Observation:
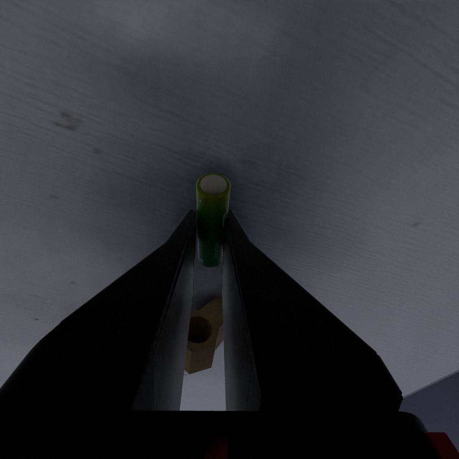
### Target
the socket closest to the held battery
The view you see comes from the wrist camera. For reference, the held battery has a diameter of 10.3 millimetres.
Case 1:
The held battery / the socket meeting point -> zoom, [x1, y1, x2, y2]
[60, 140, 290, 370]
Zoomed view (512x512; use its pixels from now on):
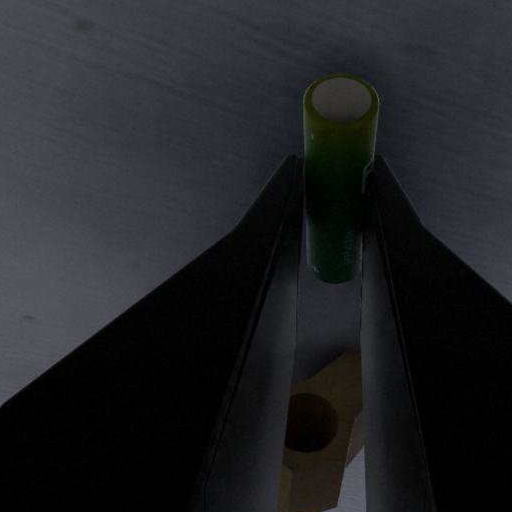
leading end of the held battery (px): (335, 263)
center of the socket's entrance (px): (306, 421)
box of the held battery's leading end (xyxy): [308, 241, 361, 287]
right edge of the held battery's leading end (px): (361, 266)
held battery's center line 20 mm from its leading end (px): (337, 202)
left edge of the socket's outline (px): (273, 418)
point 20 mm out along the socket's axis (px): (311, 370)
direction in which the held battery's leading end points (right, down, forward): [-0.07, 0.57, 0.82]
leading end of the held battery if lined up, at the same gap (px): (320, 290)
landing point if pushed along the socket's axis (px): (318, 396)
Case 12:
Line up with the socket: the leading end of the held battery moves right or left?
left
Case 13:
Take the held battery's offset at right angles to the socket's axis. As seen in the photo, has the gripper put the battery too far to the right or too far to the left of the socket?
It has put it too far to the right.
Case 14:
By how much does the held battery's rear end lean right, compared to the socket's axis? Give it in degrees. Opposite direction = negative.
-3
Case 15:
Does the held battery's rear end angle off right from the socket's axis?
no
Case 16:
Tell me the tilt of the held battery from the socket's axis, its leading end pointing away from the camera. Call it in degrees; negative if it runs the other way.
12
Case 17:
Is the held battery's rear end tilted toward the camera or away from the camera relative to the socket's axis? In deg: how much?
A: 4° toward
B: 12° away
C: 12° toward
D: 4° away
C
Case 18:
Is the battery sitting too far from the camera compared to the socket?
Yes
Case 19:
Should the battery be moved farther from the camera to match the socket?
No
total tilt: 12°
